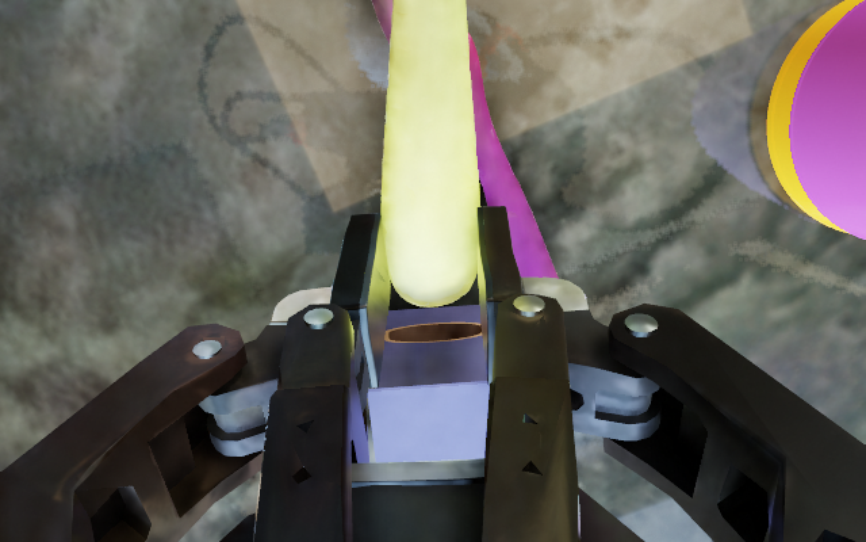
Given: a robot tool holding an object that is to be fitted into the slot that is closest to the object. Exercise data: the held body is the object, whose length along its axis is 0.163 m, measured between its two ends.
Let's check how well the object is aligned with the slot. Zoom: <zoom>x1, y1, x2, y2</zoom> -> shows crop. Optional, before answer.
<zoom>160, 0, 660, 500</zoom>
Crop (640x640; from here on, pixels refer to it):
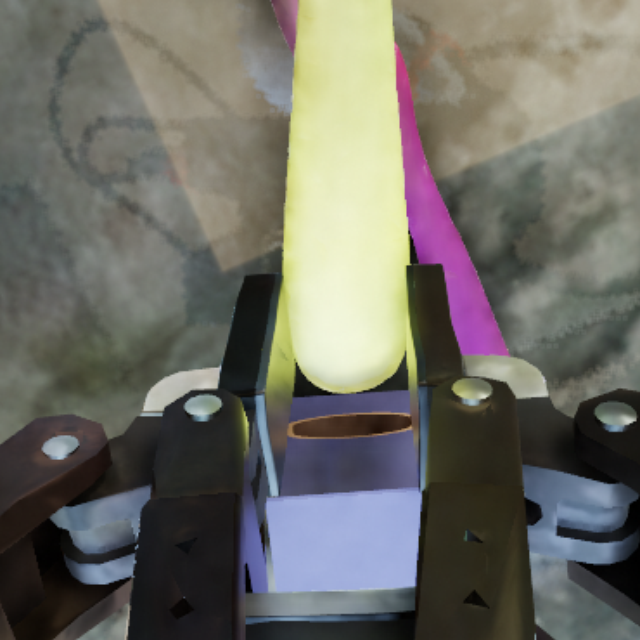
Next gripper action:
Swing the object's tail end 10° nearer to the camera, pivoting on its leading end. Move the object 1 mm further from the camera. Then push it straight in.
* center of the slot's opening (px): [352, 425]
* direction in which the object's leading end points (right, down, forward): [0.03, 0.84, 0.54]
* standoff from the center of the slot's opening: 10 mm
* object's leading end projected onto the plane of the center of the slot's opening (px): [351, 427]
